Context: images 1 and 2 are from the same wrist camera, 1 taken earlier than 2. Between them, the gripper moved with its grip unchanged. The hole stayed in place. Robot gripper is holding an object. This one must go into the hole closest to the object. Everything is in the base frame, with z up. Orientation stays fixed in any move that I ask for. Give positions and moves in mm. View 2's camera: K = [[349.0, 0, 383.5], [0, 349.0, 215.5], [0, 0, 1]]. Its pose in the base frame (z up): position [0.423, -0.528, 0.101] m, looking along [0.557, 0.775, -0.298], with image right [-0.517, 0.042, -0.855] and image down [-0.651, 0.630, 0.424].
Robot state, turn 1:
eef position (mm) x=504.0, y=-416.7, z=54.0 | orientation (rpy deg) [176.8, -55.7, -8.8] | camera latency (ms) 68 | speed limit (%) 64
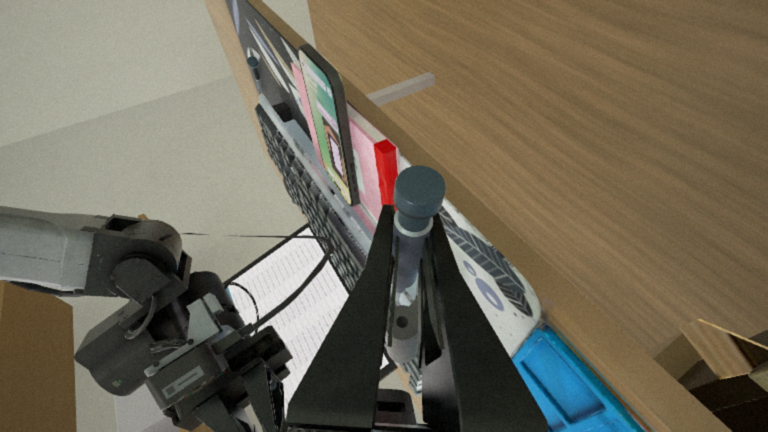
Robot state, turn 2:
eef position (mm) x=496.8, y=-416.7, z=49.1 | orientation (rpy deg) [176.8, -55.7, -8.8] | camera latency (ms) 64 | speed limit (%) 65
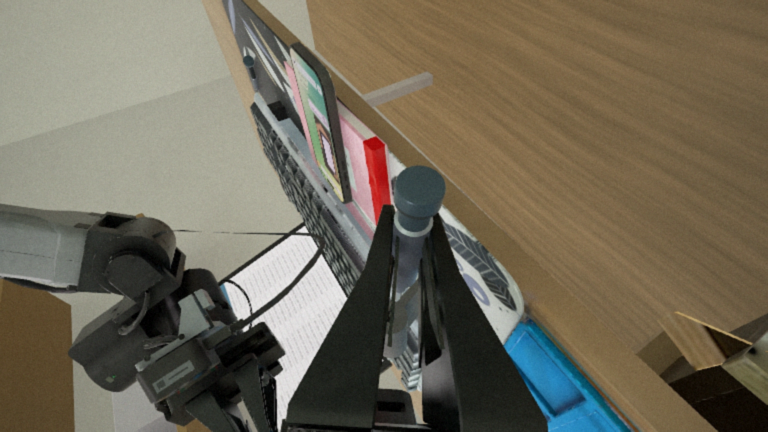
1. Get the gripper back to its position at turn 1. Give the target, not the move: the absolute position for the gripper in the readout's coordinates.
x=504.0, y=-416.7, z=54.0
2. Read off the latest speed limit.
65%
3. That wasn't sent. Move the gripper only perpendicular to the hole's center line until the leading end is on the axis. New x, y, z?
x=503.9, y=-416.7, z=50.5
